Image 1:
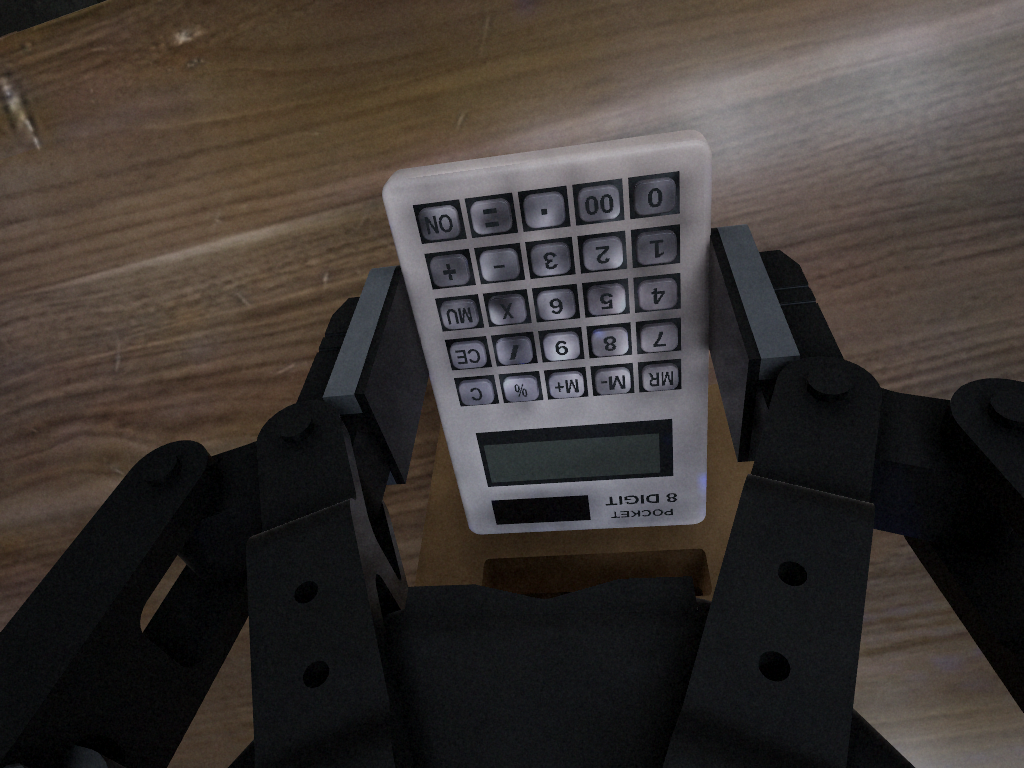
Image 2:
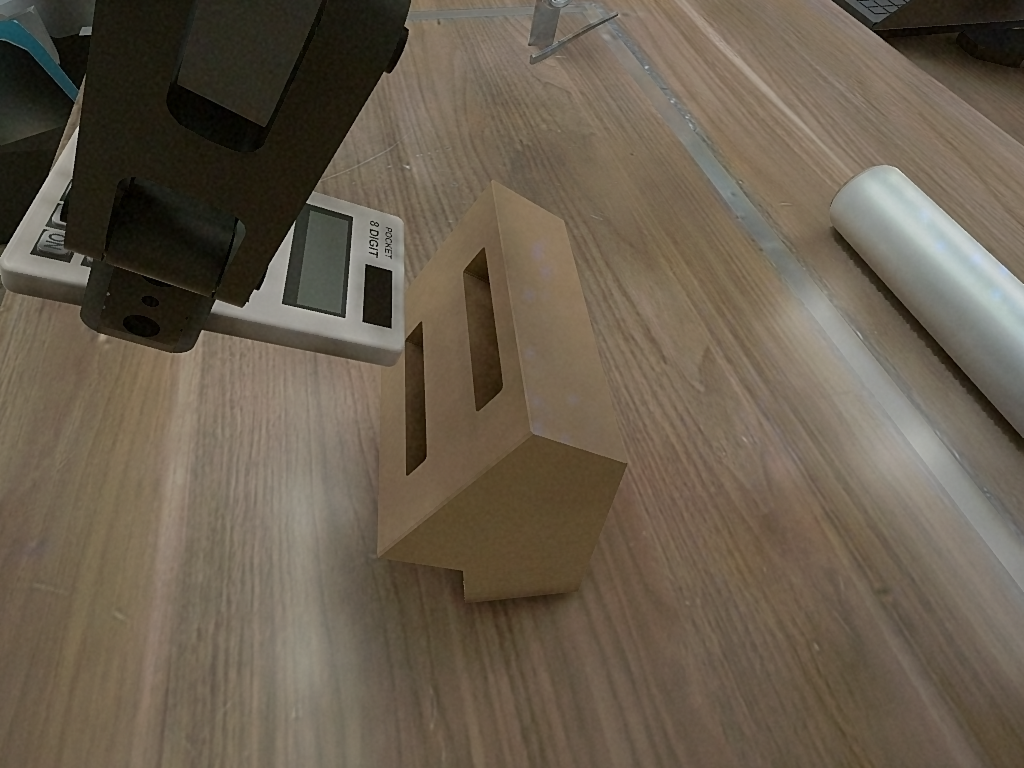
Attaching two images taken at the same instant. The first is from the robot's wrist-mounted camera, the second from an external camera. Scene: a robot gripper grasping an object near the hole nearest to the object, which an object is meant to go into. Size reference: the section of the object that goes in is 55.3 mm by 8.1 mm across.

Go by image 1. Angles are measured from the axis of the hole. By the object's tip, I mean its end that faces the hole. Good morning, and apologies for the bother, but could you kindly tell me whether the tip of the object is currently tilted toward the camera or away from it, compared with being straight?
Toward
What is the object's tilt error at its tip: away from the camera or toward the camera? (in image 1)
The tip is off by 11° toward the camera.
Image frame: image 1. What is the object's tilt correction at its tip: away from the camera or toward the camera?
The tip needs 11° away from the camera.
